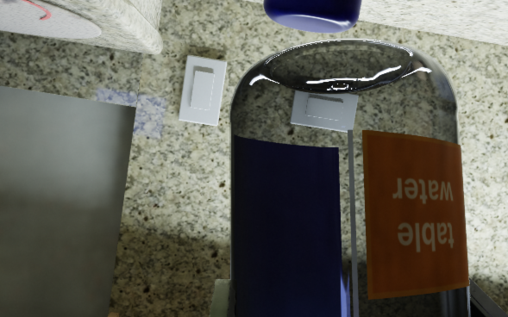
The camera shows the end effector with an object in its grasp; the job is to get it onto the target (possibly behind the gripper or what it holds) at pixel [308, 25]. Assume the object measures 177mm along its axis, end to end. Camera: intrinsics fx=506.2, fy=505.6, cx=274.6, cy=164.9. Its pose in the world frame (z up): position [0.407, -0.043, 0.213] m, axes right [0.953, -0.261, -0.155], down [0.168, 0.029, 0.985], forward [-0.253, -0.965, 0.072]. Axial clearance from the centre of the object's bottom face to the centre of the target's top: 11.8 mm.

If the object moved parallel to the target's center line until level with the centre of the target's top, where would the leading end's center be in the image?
(345, 29)
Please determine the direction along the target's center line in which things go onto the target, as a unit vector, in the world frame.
[0.00, 0.00, -1.00]
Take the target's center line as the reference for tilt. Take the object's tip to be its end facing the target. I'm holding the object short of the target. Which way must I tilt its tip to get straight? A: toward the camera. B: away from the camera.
A
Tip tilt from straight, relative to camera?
11° away from the camera.
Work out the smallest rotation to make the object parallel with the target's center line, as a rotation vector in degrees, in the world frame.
[8, -12, 0]
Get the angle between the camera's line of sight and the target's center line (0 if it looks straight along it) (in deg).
78
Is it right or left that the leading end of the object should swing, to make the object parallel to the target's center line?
right
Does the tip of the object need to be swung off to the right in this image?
Yes.
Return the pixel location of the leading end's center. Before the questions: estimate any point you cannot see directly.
(339, 67)
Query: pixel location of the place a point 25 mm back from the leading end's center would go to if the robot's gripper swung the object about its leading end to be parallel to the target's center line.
(326, 145)
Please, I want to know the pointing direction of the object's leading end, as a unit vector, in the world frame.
[-0.21, -0.15, -0.97]
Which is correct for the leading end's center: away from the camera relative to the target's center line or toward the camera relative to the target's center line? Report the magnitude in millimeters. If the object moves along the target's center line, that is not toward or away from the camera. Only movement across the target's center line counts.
1.2 mm toward
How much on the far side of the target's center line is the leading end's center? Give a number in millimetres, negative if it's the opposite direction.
-1.2
